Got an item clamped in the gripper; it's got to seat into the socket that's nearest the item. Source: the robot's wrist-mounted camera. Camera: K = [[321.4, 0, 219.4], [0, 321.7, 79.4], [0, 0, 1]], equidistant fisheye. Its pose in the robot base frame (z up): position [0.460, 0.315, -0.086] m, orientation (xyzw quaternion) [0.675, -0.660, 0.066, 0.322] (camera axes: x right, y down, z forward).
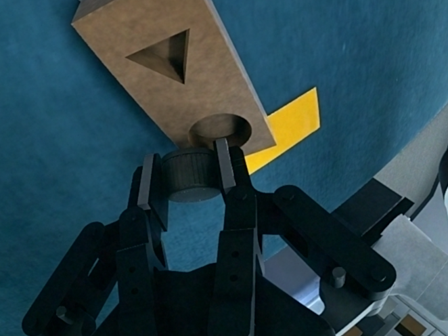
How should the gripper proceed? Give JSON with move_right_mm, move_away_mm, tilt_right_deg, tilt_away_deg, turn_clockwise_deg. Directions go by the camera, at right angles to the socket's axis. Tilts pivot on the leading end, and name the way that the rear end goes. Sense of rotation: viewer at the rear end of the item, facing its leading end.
{"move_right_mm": 17.9, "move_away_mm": -1.2, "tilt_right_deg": -2, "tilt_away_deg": -11, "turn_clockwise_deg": 0}

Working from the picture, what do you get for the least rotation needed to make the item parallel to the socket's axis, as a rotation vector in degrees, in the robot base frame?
[-4, 9, -5]

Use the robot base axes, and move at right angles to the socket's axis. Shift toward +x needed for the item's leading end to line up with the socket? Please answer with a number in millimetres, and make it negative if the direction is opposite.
5

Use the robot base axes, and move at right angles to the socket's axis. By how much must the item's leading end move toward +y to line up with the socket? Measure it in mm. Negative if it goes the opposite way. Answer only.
-15
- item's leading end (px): (189, 159)
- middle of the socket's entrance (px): (220, 135)
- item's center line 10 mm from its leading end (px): (191, 177)
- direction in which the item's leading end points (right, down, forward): [-0.17, -0.80, 0.57]
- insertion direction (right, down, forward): [-0.13, -0.68, 0.72]
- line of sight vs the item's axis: 68°
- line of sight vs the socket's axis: 53°
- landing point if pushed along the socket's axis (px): (187, 140)
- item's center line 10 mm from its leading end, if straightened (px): (190, 176)
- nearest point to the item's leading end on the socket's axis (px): (223, 153)
